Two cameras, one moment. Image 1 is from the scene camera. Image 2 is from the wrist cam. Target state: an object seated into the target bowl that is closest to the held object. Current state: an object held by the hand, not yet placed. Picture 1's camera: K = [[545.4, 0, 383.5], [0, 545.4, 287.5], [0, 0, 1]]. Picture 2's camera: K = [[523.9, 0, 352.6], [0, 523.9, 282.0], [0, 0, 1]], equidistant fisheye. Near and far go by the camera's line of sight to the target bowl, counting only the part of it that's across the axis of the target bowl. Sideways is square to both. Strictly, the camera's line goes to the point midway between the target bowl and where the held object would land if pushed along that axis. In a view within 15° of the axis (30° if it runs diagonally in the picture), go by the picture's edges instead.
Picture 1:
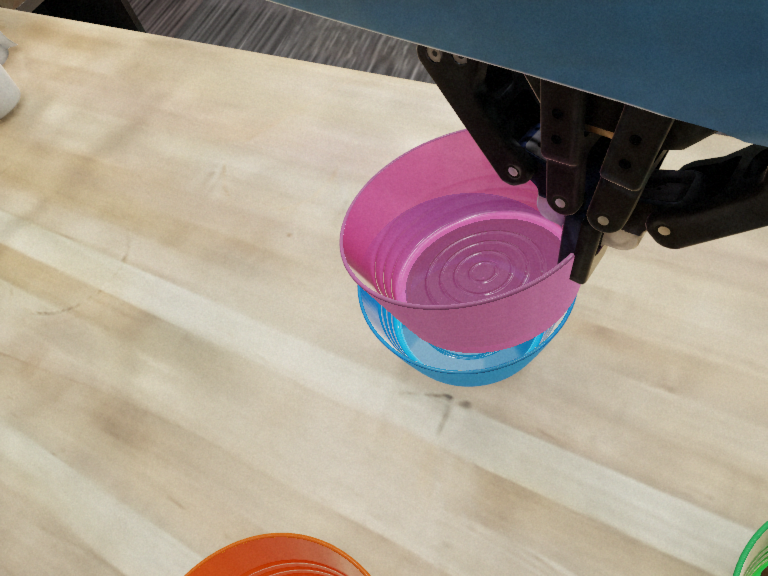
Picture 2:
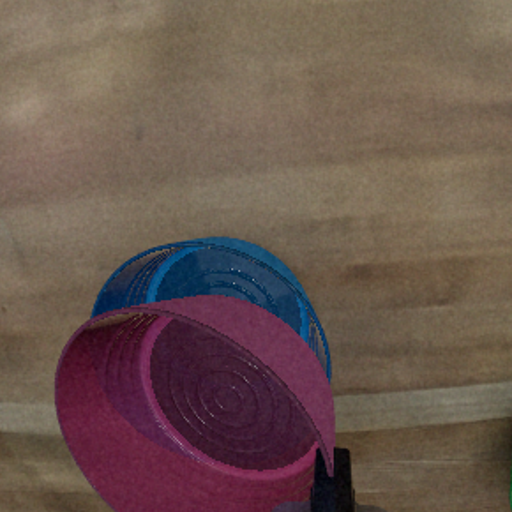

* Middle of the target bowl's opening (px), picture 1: [464, 273]
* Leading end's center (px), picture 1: [484, 277]
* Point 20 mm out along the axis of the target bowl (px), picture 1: [462, 251]
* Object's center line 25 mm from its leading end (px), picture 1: [474, 242]
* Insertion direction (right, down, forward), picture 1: [0.18, 0.55, 0.82]
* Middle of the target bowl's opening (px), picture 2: [204, 366]
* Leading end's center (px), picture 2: [231, 394]
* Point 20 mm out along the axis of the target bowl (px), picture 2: [192, 389]
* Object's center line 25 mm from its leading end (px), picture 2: [206, 425]
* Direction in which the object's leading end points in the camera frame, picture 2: [0.22, -0.33, 0.92]
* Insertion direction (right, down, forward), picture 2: [0.01, -0.37, 0.93]
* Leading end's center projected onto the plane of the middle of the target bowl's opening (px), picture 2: [237, 377]
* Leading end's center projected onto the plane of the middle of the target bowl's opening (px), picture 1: [485, 291]
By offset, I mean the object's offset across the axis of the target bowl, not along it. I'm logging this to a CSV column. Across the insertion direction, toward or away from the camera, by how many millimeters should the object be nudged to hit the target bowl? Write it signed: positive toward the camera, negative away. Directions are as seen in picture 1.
-12.8
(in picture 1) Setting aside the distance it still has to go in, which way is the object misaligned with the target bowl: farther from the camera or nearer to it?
Nearer
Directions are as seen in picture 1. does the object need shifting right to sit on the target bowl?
no
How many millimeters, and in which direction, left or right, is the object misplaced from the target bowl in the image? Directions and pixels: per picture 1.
10.3 mm, right
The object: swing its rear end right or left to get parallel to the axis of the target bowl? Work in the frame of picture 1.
Right
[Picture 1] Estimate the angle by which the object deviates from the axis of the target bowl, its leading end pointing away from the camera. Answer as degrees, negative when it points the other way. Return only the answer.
-8
